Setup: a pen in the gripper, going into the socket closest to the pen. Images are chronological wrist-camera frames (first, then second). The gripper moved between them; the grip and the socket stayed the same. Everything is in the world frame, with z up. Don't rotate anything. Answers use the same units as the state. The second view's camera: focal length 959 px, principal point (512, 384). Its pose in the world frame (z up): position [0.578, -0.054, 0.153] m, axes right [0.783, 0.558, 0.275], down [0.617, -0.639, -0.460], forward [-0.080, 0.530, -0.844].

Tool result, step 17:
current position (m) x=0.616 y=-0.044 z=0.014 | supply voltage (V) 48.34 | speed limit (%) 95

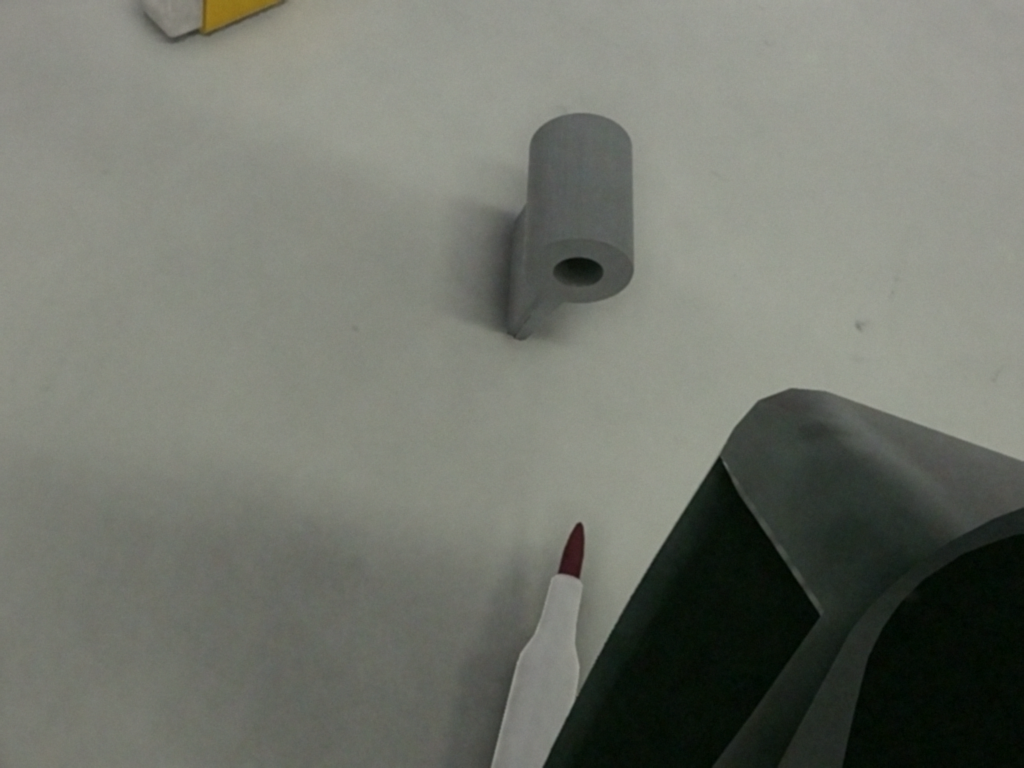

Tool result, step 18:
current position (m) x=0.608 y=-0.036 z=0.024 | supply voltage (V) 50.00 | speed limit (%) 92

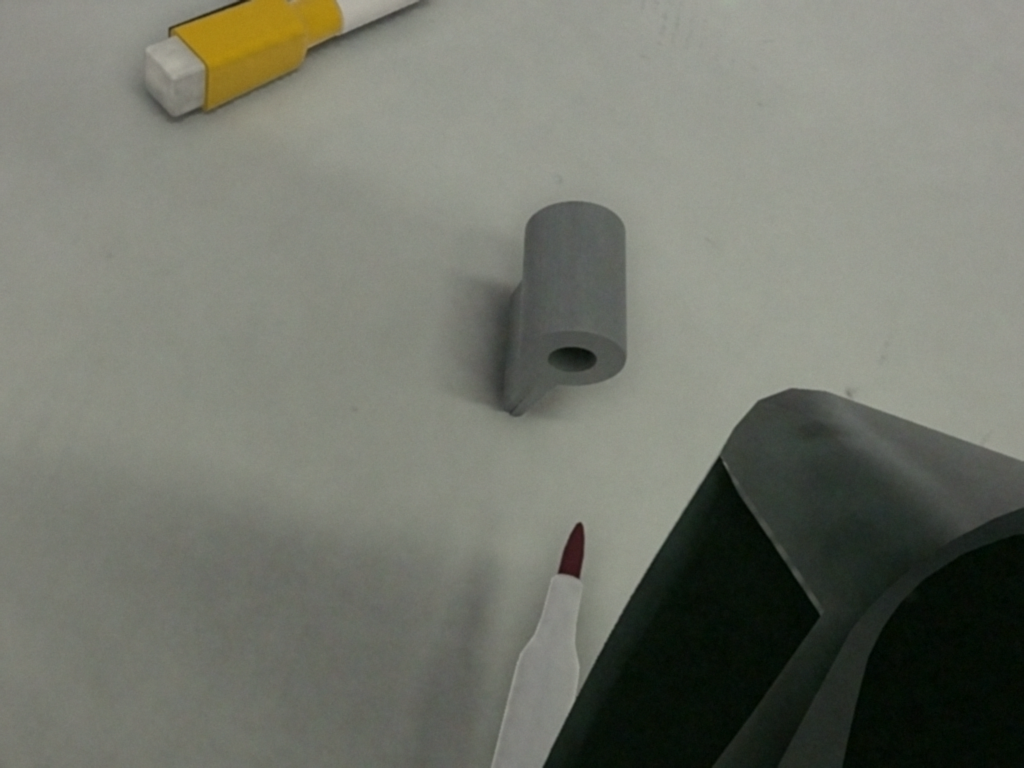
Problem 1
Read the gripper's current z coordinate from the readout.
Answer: 0.024

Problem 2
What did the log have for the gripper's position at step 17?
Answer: x=0.616 y=-0.044 z=0.014

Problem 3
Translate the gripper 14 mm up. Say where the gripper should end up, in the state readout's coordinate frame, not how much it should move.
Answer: x=0.608 y=-0.036 z=0.038
